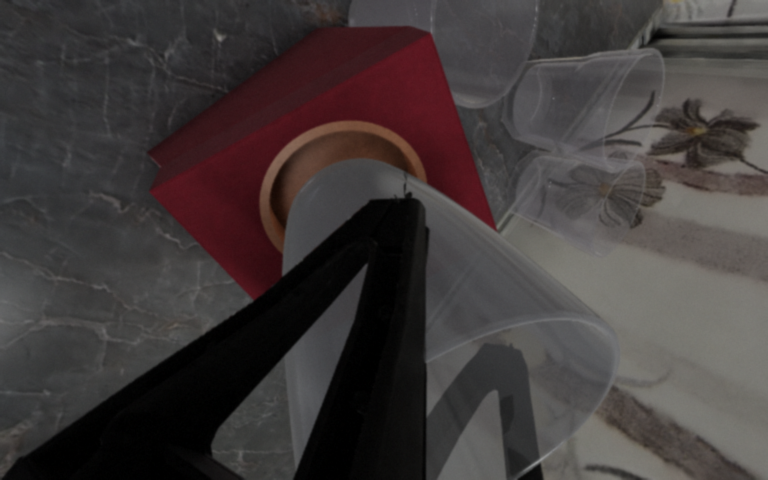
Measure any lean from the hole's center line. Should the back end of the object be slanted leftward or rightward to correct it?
It should be slanted leftward.
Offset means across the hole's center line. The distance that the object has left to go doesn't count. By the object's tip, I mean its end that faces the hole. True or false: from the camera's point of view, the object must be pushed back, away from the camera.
False
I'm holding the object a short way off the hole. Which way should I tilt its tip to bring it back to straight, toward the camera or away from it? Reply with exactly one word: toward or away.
away
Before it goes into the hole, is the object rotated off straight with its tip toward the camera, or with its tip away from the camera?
It's rotated with its tip toward the camera.
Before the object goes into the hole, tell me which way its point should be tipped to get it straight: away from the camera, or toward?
Away
